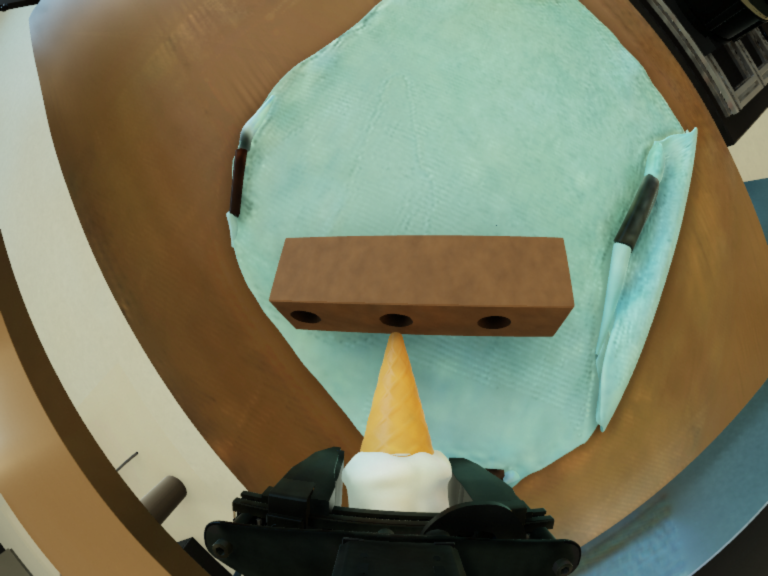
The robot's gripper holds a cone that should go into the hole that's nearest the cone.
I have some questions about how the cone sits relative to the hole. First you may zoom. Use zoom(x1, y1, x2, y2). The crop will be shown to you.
zoom(310, 290, 450, 430)
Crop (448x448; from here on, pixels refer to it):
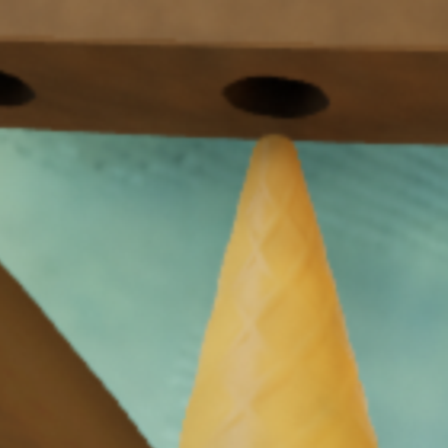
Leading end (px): (274, 136)
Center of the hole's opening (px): (276, 98)
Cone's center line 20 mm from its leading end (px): (275, 276)
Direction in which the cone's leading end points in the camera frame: [0.00, -0.86, 0.51]
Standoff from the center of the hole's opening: 0.26 cm
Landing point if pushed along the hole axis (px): (275, 119)
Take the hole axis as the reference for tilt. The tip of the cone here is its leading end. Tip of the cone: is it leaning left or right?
Left.
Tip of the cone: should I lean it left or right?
Right.
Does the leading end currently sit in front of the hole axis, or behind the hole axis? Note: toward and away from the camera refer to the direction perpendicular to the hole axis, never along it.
Behind
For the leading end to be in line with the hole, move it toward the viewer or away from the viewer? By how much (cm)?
Toward, 0.76 cm
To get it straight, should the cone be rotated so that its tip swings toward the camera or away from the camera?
Toward the camera
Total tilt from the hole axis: 6°
